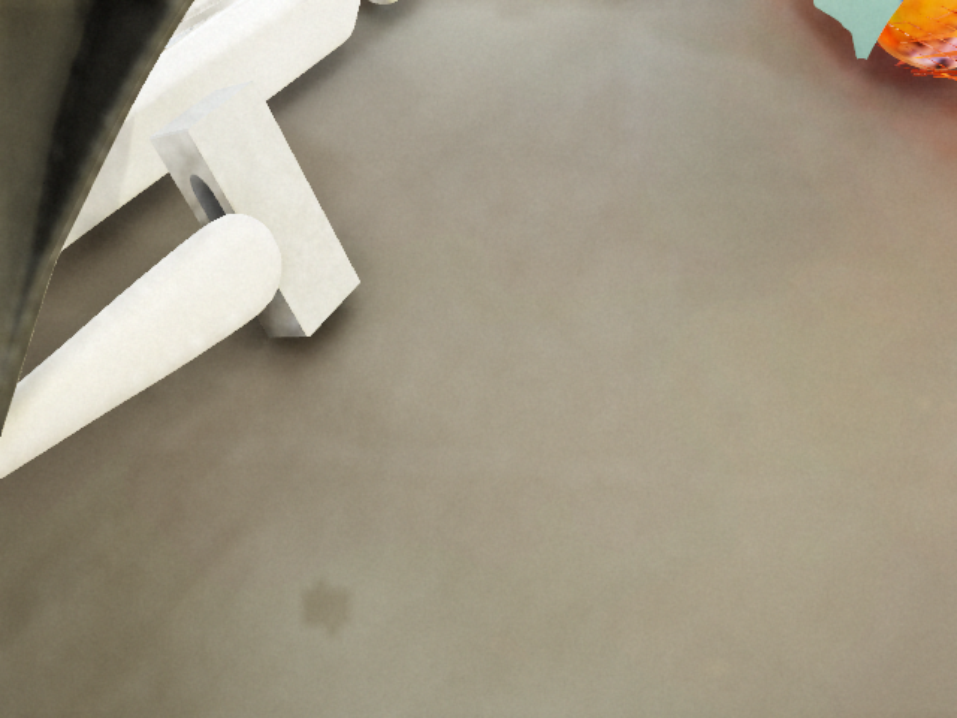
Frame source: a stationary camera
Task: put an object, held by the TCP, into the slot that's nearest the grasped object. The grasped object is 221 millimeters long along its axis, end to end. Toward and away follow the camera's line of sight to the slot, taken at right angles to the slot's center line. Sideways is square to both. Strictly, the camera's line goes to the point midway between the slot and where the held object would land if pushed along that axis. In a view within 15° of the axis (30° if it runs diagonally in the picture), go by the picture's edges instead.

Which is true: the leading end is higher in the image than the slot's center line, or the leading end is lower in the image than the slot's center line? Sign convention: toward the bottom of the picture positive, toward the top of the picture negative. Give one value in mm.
10.8

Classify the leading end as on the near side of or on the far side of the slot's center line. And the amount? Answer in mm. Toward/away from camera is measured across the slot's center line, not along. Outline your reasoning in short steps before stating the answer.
Leading end at (273, 241), slot at (218, 218)
Gap along the axis ≈ 0.7 mm
Pushed straight in, it lands at (275, 239)
Its miss has a component of 27.7 px to the near side
Scale that way ≈ 2.76 px/mm
Offset = 27.7 / 2.76 = 10.0 mm
Answer: 10.0 mm to the near side

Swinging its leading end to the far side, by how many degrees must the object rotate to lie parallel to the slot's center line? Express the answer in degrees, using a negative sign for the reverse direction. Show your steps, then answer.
If it were straight, the object would be seen about 54° from end-on
It's seen about 52° from end-on
Its tail end leans 54 - 52 = 2° to the near side, so its leading end points to the far side
Answer: -2

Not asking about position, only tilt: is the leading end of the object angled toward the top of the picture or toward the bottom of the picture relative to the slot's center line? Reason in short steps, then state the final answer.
Leading end at (273, 241)
50 mm back along its center line: (92, 375)
If it were straight, that would be at (105, 396)
The difference has a component of 24.7 px toward the top of the picture
At about 5.86 px/mm, that's 24.7 / 5.86 = 4.2 mm
Its tail end leans asin(4.2 / 50) = 5° that way, so its leading end points toward the bottom of the picture
Answer: down

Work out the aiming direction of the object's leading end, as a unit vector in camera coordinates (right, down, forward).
[0.49, -0.55, 0.67]

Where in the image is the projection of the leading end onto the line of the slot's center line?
(216, 220)

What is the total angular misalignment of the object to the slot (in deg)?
5
